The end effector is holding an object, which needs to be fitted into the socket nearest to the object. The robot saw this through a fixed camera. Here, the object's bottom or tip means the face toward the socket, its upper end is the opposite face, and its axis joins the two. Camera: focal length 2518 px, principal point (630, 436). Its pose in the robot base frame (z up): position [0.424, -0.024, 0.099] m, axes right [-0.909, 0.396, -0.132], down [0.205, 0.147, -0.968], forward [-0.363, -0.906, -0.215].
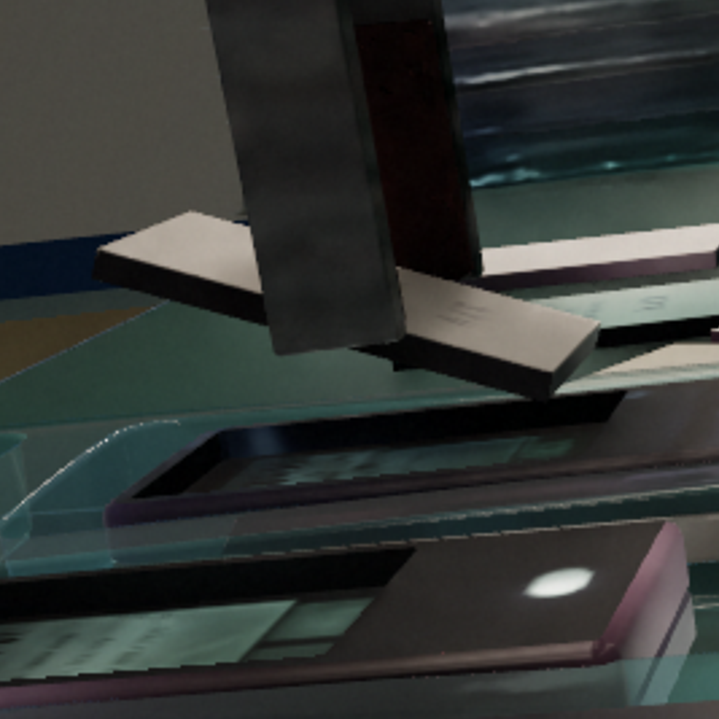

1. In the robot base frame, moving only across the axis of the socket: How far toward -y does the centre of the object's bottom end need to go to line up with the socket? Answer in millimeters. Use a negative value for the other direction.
+9.0
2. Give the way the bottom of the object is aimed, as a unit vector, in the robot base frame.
[0.32, -0.17, -0.93]
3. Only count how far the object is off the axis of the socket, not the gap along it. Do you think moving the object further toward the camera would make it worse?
Yes
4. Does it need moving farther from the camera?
Yes.
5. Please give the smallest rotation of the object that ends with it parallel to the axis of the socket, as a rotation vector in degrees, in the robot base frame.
[10, 19, 0]
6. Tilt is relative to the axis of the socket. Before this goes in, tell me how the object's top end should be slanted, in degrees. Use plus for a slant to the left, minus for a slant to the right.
+21°
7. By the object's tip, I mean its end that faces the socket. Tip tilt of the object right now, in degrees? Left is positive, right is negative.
+21°
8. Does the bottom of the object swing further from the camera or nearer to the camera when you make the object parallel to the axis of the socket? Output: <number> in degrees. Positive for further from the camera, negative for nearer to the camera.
-5
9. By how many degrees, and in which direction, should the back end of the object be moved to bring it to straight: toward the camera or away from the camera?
5°, away from the camera
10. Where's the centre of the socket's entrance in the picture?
(388, 443)
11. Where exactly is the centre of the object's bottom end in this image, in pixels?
(354, 316)
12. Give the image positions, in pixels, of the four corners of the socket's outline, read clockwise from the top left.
(125, 500), (218, 431), (631, 390), (584, 456)
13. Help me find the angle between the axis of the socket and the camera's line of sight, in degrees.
78
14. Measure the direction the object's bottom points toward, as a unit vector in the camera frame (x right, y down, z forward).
[-0.23, 0.94, 0.24]
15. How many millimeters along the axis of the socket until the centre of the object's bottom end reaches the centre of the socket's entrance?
21.8 mm
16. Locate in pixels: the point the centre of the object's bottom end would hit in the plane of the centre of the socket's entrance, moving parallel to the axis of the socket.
(376, 458)
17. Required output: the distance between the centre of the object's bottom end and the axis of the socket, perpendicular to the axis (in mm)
10.2
